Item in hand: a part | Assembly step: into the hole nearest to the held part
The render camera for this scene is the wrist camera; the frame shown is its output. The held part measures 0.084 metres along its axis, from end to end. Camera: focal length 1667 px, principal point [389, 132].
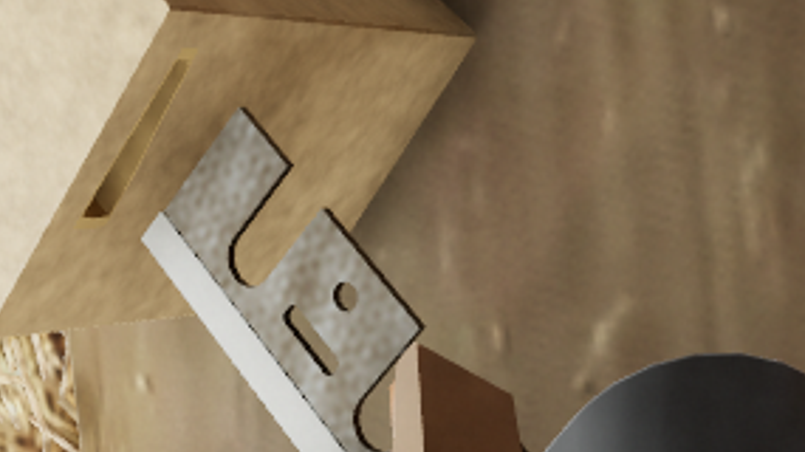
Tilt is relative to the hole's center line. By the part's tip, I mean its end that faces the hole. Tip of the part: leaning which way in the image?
Right
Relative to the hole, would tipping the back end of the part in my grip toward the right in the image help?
Yes
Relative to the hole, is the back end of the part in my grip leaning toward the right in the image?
No
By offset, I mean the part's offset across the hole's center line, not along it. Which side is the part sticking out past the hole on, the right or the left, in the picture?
right
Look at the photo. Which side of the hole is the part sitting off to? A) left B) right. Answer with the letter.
B
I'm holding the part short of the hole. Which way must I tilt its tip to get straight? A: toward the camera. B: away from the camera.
B
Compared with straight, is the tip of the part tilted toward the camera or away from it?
The tip is tilted 4° toward the camera.
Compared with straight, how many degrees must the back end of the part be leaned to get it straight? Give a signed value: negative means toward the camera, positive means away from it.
-4°
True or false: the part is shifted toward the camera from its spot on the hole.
False
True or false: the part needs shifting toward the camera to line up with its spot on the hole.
True
